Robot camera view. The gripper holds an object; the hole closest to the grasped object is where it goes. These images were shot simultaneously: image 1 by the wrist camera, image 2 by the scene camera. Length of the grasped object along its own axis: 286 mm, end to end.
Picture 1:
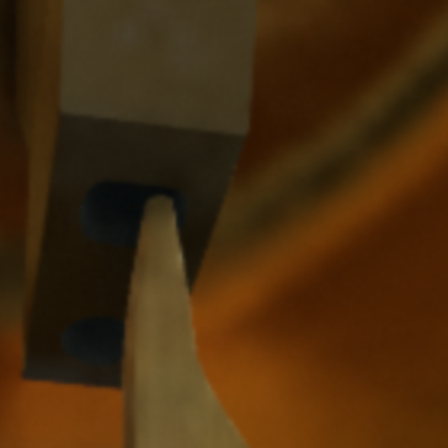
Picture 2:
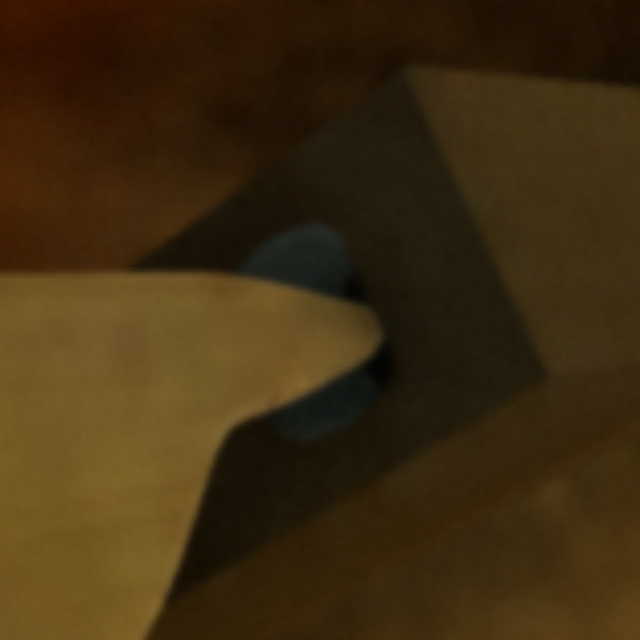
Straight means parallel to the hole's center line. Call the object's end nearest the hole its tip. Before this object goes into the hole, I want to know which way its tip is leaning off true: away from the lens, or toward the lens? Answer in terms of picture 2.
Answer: Away from the lens

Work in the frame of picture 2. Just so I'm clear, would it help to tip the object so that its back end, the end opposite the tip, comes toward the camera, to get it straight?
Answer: No

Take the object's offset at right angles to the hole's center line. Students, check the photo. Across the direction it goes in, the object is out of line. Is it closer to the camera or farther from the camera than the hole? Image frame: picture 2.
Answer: Closer

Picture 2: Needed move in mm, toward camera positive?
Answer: -5.0 mm

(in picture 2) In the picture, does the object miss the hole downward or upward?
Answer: It misses downward in the picture.

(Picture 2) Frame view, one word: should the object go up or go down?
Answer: up

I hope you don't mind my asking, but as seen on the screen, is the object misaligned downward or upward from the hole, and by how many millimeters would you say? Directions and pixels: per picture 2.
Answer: Downward, 0.8 mm
